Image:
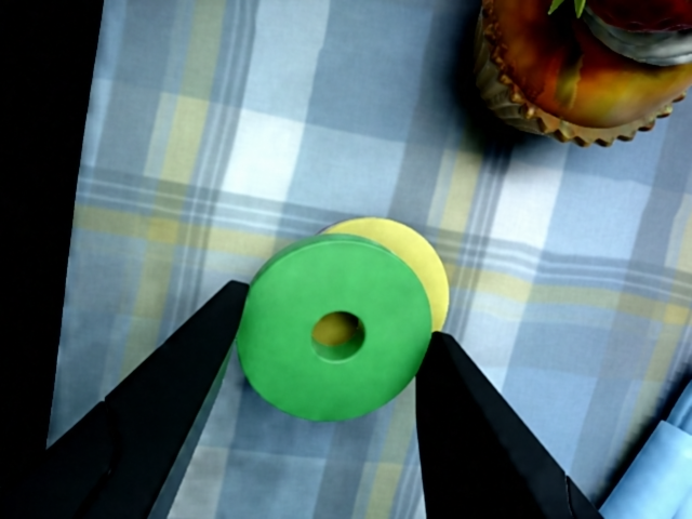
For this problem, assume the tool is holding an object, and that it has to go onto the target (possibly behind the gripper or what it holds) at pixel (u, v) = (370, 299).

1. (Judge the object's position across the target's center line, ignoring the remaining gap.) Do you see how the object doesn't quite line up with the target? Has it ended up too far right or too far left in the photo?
It's ended up too far left.

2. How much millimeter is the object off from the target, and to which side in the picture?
10.8 mm to the left

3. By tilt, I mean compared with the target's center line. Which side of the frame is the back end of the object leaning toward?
Right

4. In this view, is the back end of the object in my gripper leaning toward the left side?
No

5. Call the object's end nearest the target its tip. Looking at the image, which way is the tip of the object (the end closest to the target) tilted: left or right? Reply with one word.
left

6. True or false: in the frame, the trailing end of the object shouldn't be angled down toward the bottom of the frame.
True

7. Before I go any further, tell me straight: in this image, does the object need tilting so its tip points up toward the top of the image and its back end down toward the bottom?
No

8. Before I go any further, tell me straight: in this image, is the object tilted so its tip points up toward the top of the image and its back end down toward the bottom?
Yes

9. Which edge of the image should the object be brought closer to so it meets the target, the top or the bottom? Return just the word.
top

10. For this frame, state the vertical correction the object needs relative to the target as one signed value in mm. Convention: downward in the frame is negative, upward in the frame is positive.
+3.2 mm
